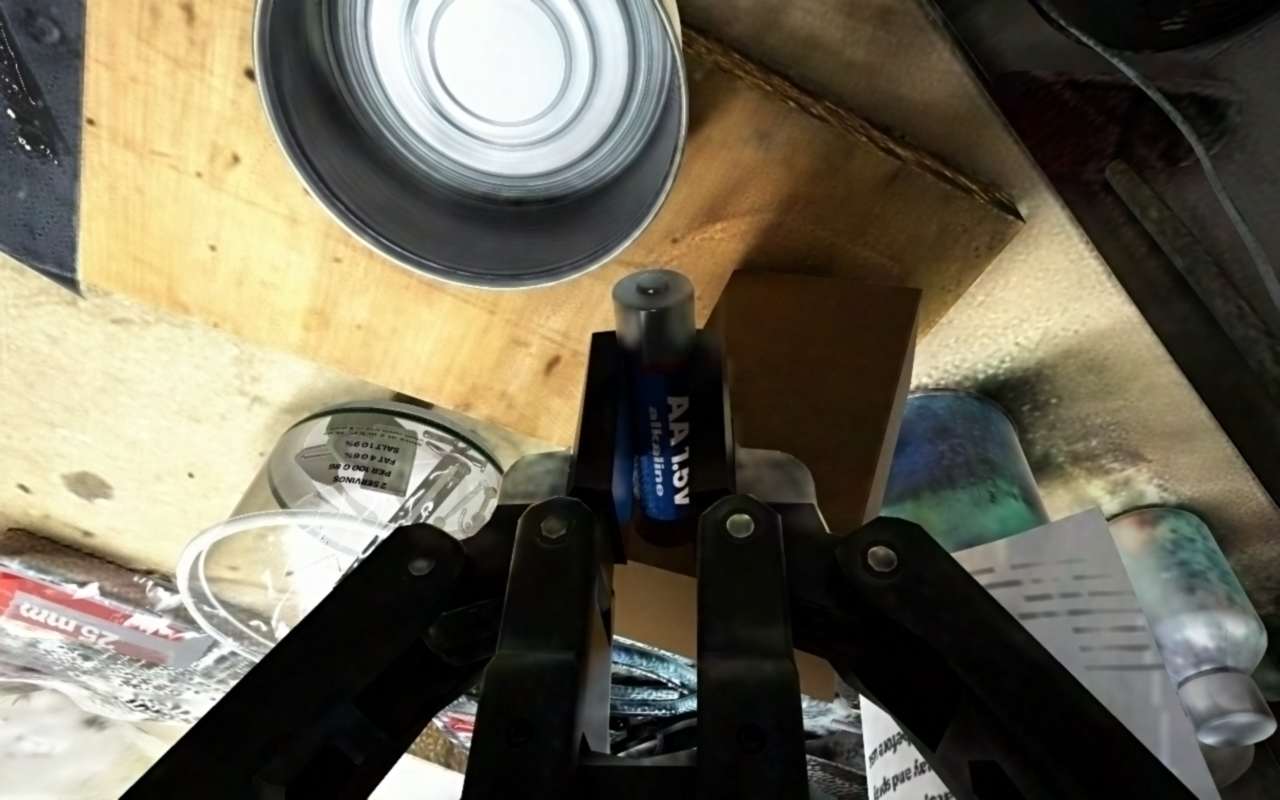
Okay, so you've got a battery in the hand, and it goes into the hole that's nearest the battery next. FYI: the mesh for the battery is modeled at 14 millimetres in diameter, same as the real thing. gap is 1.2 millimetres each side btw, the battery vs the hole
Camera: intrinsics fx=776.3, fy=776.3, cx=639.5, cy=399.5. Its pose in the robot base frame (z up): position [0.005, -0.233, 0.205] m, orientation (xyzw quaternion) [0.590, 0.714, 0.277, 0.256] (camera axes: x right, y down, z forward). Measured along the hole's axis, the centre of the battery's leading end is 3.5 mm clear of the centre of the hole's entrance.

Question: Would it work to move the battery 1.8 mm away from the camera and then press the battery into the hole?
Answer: No. That move goes the wrong way. Tilt the battery's tail end 5° left and 7° towards the camera, pivoting on its leading end. Move the battery 1.8 mm towards the camera. Then guide it straight in.
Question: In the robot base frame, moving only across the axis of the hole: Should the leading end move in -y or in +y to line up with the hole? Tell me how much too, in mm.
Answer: +y, 0.2 mm
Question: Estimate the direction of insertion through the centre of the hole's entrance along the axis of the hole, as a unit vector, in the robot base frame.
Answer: [0.95, 0.32, 0.00]
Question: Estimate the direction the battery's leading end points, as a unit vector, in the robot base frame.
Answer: [0.96, 0.25, 0.13]
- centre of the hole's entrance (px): [671, 514]
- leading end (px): [668, 497]
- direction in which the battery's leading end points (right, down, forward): [0.08, 0.80, 0.60]
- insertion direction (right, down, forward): [0.15, 0.71, 0.69]
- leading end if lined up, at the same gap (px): [669, 503]
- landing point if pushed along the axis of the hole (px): [670, 507]
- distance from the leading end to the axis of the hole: 1.8 mm
